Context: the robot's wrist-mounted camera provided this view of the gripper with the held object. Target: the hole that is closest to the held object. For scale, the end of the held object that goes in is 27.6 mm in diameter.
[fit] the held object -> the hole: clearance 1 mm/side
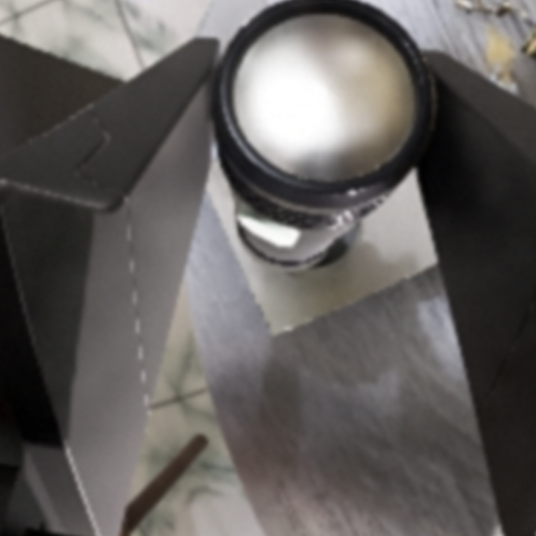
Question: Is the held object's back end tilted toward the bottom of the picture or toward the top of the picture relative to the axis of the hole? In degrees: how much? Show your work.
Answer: Leading end at (286, 223)
50 mm back along its center line: (299, 182)
If it were straight, that would be at (275, 250)
The difference has a component of 67.0 px toward the top of the picture
At about 4.75 px/mm, that's 67.0 / 4.75 = 14.1 mm
Its back end leans asin(14.1 / 50) = 16° that way, so its leading end points toward the bottom of the picture
Final answer: Up, 16 deg

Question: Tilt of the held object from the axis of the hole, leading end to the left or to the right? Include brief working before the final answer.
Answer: Leading end at (286, 223)
50 mm back along its center line: (299, 182)
If it were straight, that would be at (275, 250)
The difference has a component of 23.5 px to the right
At about 4.88 px/mm, that's 23.5 / 4.88 = 4.8 mm
Its back end leans asin(4.8 / 50) = 6° that way, so its leading end points to the left
Final answer: Left

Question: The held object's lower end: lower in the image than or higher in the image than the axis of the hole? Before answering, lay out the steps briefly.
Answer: Leading end at (286, 223), hole at (310, 229)
Gap along the axis ≈ 4.7 mm
Pushed straight in, it lands at (287, 221)
Its miss has a component of 7.5 px toward the top of the picture
Scale that way ≈ 3.43 px/mm
Offset = 7.5 / 3.43 = 2.2 mm
Final answer: Higher
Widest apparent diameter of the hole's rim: 105 px
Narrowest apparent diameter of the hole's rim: 101 px
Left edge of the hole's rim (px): (257, 228)
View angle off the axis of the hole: 7 deg
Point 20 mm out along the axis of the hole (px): (309, 238)
